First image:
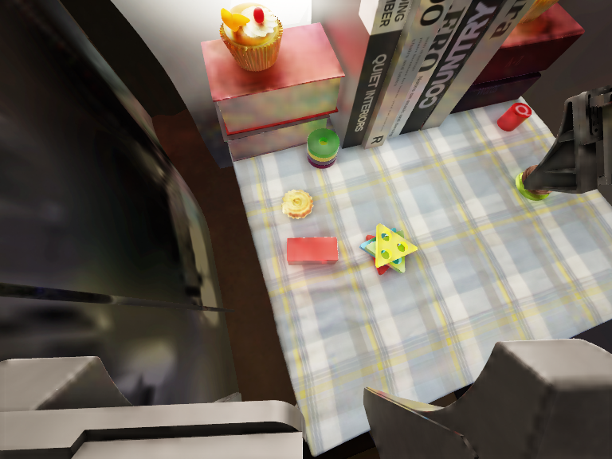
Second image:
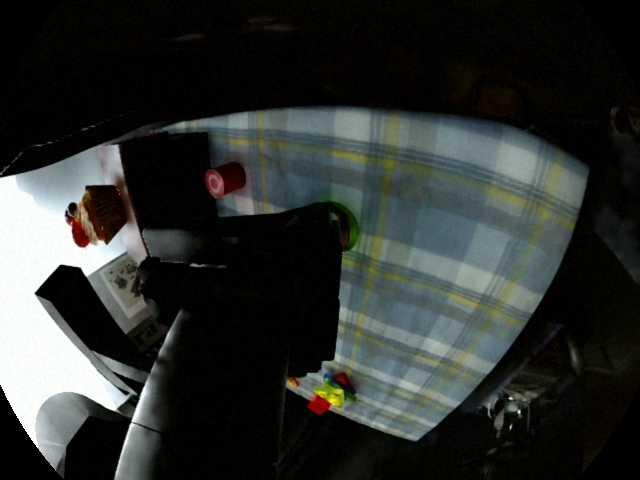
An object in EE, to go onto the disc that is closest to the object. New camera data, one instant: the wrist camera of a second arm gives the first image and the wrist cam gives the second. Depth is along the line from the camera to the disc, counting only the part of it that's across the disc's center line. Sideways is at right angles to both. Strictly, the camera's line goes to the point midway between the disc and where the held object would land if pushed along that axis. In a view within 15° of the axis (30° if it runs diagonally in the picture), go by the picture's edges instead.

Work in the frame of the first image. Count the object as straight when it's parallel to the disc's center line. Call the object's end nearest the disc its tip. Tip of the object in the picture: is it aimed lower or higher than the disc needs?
higher
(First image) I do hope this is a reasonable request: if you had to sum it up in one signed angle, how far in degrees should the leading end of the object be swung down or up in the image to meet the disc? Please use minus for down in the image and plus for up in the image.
-8°
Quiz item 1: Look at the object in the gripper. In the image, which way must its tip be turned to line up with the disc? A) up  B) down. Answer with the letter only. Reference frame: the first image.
B
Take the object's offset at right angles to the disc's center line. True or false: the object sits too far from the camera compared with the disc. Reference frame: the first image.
True
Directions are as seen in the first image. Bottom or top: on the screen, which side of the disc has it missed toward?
top
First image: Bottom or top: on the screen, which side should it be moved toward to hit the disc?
bottom
